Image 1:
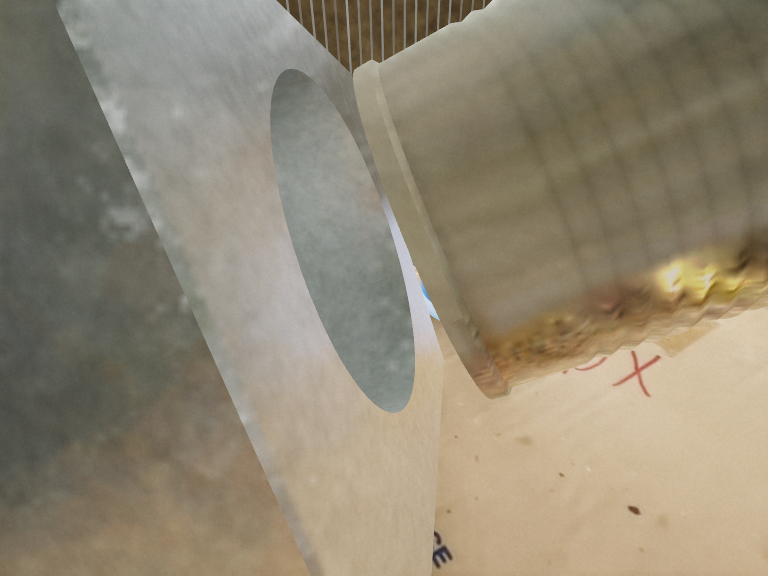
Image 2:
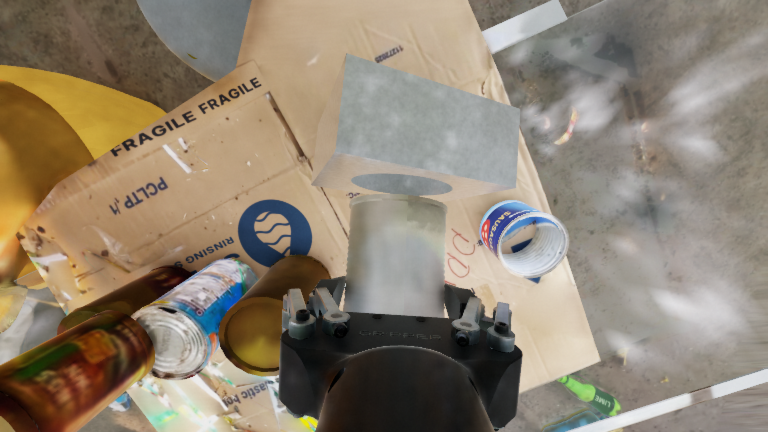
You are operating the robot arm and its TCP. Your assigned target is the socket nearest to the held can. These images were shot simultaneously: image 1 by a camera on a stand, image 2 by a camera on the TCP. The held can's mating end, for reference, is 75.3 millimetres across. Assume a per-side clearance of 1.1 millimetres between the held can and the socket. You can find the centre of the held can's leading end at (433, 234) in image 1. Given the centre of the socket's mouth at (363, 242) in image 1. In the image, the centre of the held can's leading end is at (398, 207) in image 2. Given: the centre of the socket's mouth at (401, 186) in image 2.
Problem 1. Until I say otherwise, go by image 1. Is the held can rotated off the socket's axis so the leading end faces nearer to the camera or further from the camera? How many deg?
further, 1°
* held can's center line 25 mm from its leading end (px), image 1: (544, 186)
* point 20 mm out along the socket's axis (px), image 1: (446, 215)
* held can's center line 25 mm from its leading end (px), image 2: (396, 238)
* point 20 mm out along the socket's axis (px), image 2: (398, 211)
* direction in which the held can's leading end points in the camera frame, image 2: [0.07, -0.98, 0.20]
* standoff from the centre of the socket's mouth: 16.0 mm
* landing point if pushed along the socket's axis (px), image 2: (399, 186)
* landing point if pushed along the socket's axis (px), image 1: (367, 255)
